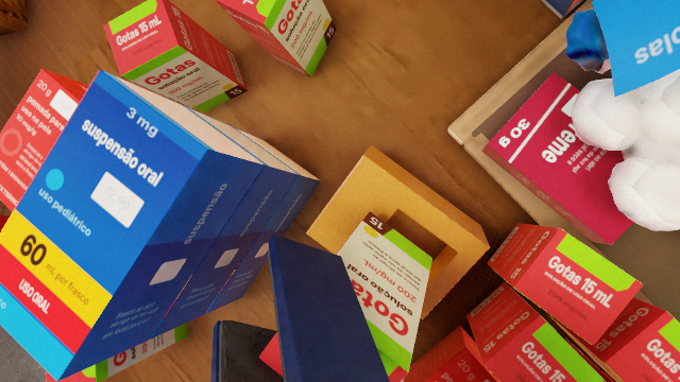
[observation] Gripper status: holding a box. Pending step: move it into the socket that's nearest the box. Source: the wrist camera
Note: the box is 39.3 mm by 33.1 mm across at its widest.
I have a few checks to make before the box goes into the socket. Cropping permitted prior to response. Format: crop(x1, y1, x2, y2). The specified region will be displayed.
crop(260, 70, 530, 340)
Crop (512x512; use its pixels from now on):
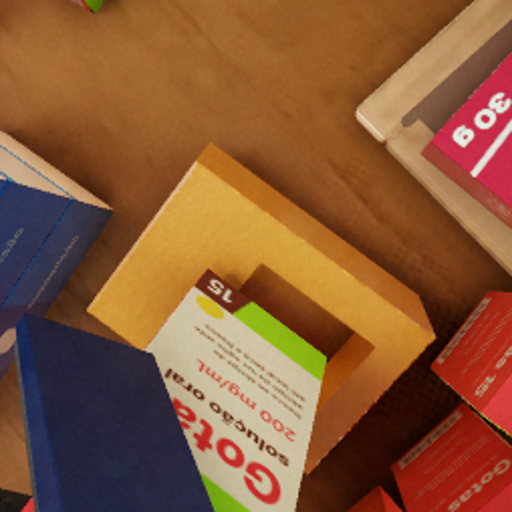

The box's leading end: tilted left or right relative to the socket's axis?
right

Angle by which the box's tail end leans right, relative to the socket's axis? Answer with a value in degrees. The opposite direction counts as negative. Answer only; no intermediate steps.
-6

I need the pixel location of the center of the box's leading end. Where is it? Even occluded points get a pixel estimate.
(231, 355)

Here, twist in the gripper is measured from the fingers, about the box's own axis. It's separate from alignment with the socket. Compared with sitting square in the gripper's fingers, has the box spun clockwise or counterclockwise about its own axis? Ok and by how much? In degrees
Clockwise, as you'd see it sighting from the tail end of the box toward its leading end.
0°

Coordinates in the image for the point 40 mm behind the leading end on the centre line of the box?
(196, 425)

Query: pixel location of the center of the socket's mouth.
(281, 348)

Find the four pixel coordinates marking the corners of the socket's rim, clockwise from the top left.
(261, 262), (376, 346), (300, 430), (190, 349)

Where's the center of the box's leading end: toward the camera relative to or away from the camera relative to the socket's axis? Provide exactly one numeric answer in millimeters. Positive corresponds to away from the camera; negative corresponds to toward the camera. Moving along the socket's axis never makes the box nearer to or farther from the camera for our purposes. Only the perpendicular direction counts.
-2.3

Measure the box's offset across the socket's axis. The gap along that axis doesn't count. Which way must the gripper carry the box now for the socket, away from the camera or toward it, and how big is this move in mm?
Away from the camera, 2.3 mm.

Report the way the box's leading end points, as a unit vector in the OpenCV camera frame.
[0.29, -0.25, 0.92]

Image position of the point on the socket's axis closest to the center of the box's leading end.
(279, 371)

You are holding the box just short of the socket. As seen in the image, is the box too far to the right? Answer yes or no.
No

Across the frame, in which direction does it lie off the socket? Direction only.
left
